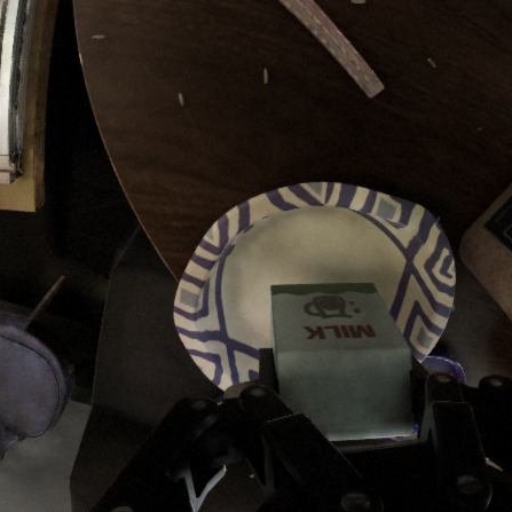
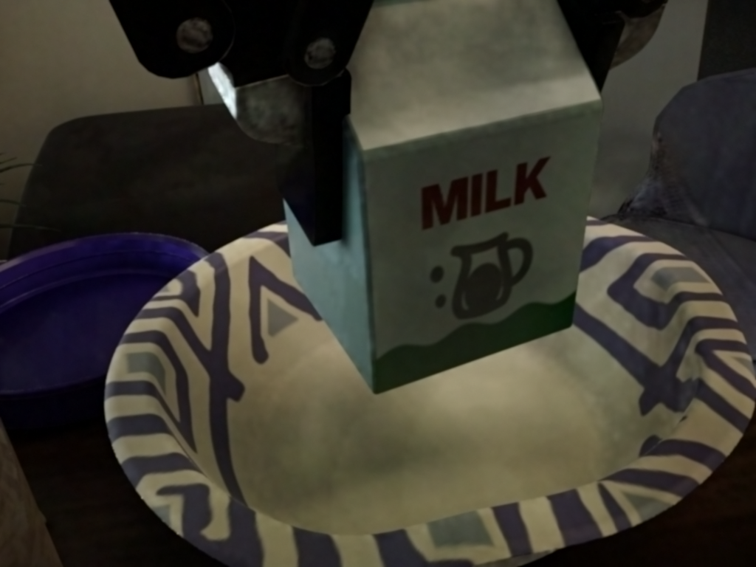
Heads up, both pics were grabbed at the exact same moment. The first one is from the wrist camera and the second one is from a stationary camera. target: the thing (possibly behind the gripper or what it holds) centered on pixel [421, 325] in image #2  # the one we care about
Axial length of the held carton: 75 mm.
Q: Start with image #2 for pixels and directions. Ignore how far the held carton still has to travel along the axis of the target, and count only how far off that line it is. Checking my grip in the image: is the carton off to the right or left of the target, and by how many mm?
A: Right, 1.4 mm
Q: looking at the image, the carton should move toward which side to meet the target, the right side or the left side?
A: the left side
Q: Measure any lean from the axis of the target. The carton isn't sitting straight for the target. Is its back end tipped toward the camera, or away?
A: Toward
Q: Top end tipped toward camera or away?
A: toward
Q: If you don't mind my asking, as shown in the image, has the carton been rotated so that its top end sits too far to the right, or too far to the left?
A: Its top end sits 3° too far to the right.
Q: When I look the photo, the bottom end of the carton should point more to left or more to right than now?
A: right
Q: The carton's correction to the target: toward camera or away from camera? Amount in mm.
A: Toward camera, 2.1 mm.
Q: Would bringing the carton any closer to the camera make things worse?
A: No
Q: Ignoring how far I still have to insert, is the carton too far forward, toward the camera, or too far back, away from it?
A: It's too far back.
